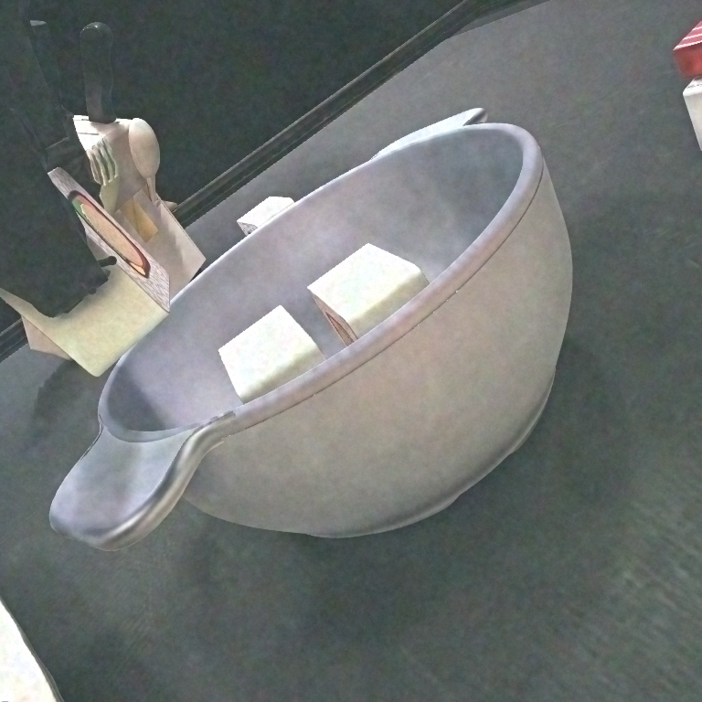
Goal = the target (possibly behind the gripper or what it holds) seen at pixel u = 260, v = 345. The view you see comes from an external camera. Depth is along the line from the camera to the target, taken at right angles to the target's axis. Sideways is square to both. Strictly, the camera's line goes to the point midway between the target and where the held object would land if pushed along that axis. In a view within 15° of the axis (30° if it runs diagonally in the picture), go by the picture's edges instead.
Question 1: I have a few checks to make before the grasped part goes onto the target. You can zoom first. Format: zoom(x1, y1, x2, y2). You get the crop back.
zoom(0, 180, 390, 570)
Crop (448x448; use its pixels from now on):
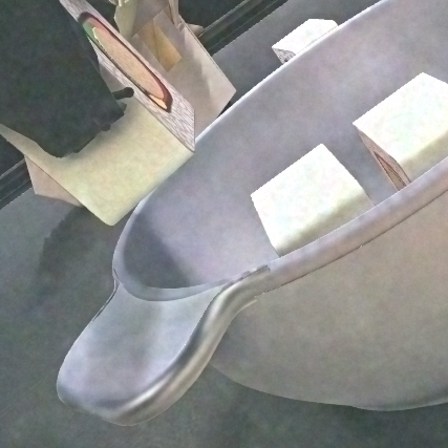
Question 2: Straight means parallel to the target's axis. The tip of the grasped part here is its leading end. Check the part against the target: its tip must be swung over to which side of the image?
Left
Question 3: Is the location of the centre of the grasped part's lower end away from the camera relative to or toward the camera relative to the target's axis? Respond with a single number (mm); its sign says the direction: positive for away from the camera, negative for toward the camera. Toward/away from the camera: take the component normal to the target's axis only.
4.7
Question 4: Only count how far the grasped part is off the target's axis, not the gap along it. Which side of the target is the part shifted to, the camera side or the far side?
The far side, 4.7 mm.
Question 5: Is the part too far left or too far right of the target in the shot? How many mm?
Left, 8.3 mm
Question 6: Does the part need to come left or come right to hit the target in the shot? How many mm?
Right, 8.3 mm
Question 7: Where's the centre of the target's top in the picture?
(299, 189)
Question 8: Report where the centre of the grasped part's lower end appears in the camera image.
(247, 185)
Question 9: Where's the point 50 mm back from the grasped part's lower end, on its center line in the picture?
(64, 5)
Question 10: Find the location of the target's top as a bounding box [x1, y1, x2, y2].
[247, 141, 361, 248]
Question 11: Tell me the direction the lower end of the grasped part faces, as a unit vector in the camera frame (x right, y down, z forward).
[0.61, 0.67, 0.42]
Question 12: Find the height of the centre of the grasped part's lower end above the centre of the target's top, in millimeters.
6.4 mm
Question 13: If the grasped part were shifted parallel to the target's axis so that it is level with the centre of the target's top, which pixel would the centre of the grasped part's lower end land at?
(264, 206)
